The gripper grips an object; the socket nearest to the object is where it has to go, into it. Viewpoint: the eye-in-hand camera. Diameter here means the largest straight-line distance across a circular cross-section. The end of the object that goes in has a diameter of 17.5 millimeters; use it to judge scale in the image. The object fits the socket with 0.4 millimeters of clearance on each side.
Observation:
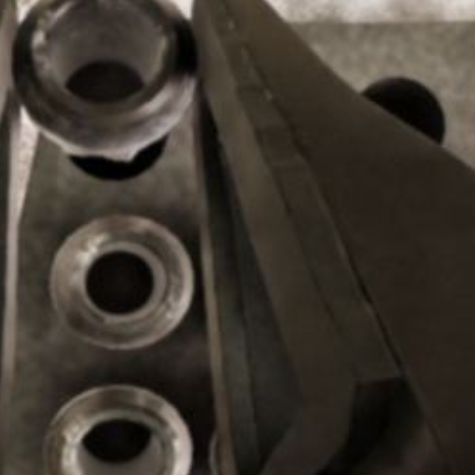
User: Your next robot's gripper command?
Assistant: Shift the object 2.0 mm to the right and 2.3 mm toward the top of the picture. Then slide it straight in.
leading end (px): (104, 107)
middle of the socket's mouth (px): (114, 129)
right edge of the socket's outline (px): (168, 128)
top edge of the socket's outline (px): (113, 78)
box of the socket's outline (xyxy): [60, 79, 168, 180]
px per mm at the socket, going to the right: 5.8
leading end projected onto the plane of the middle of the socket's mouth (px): (102, 142)
